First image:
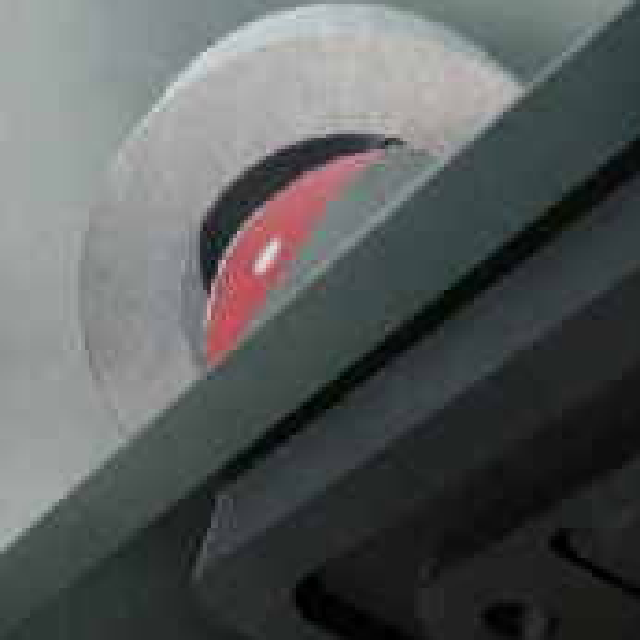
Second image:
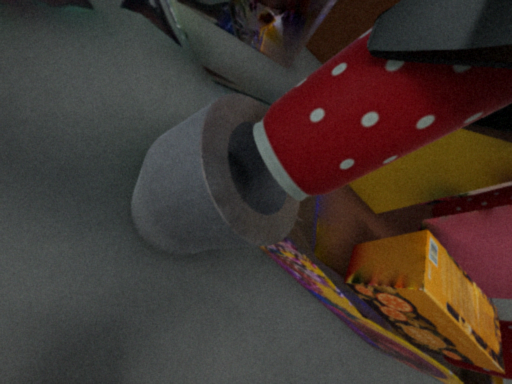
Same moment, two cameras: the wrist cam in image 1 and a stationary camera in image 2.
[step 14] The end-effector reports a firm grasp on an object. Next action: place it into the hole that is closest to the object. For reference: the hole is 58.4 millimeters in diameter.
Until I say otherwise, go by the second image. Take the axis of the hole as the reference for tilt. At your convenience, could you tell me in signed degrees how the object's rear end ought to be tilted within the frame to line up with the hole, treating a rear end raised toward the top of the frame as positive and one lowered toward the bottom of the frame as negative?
-13°

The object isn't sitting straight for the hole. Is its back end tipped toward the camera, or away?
Away

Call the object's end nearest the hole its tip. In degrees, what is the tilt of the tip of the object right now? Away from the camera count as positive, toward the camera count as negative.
-13°
